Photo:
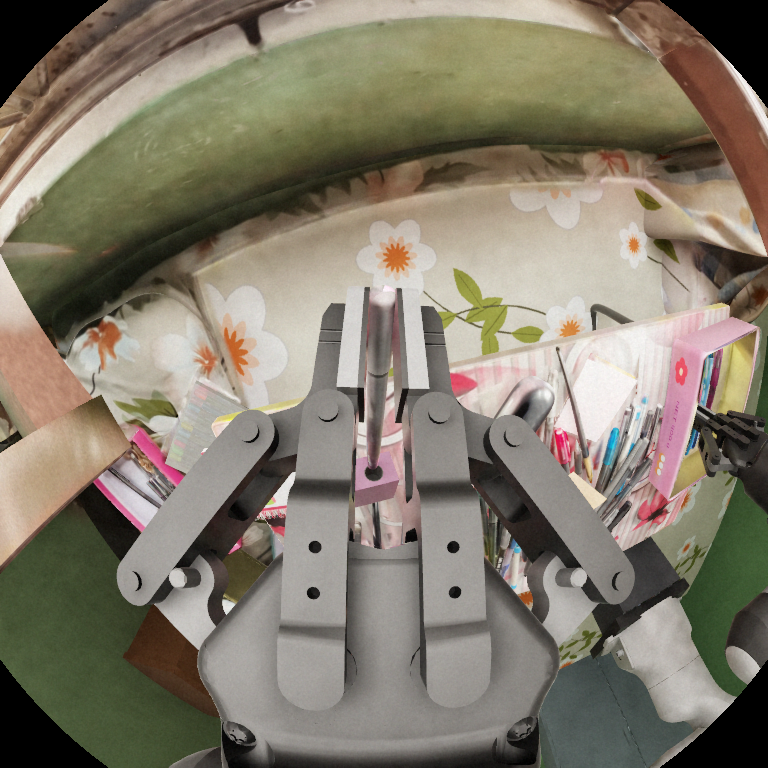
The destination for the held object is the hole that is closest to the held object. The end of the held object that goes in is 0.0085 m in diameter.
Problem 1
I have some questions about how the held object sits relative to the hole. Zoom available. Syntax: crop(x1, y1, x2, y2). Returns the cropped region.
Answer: crop(320, 420, 420, 520)
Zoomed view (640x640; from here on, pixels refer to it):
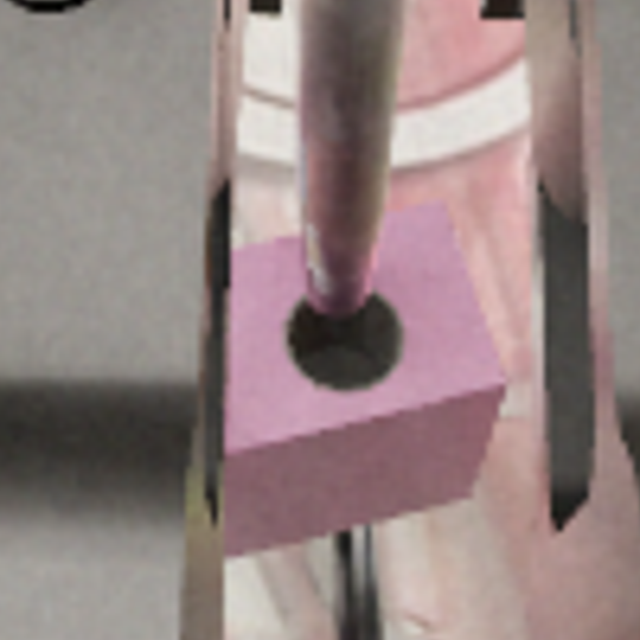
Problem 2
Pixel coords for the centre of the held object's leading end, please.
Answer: (336, 291)
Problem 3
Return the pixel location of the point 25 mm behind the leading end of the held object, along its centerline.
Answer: (340, 211)
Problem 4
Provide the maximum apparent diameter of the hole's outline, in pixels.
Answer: 113
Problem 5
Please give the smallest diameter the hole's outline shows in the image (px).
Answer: 102
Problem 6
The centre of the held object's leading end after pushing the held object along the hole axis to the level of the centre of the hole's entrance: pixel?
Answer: (331, 329)
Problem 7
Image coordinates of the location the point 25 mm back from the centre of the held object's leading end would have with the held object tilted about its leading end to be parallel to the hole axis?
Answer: (348, 194)
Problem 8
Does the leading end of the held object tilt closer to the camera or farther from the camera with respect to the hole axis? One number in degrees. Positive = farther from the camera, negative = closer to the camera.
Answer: 4
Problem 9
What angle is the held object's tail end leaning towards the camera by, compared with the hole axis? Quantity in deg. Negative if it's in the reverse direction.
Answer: 4
